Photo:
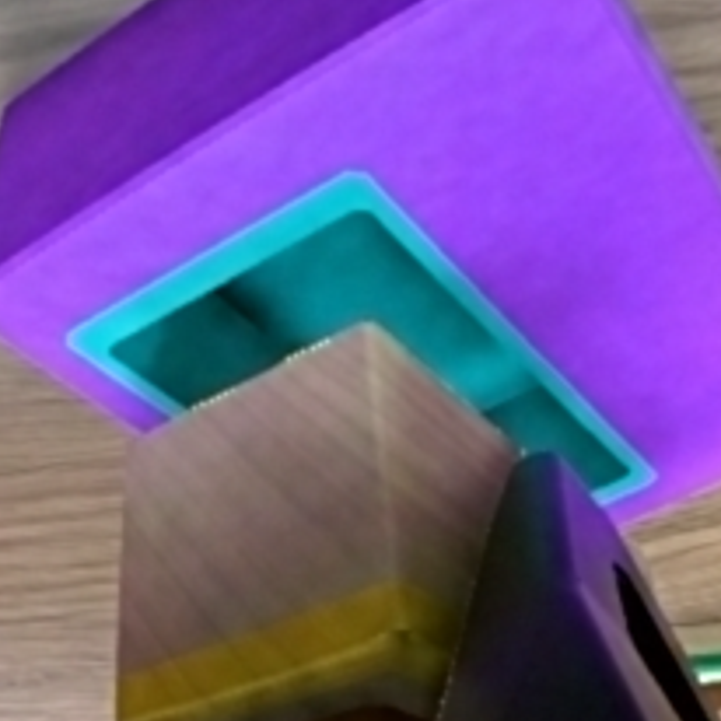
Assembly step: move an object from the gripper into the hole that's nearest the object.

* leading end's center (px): (418, 508)
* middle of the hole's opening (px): (400, 425)
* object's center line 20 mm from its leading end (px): (440, 665)
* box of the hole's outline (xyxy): [102, 204, 634, 561]
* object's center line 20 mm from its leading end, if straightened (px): (442, 666)
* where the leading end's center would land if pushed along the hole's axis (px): (404, 414)
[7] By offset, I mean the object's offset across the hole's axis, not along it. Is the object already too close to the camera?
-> Yes
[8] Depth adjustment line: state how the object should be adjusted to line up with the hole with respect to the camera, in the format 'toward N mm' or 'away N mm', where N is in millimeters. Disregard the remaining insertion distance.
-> away 2.3 mm
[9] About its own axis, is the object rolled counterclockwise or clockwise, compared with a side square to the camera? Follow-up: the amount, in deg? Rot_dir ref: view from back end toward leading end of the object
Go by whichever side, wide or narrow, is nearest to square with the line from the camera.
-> counterclockwise, 29.8°
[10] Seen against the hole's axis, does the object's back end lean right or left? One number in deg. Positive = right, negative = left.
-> -0.5
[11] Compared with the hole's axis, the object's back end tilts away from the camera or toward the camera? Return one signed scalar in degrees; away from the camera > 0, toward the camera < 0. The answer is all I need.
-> -1.0
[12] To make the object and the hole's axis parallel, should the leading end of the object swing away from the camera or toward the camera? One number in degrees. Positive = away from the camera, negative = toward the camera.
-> -1.0
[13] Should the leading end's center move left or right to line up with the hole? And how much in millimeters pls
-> left, 0.7 mm
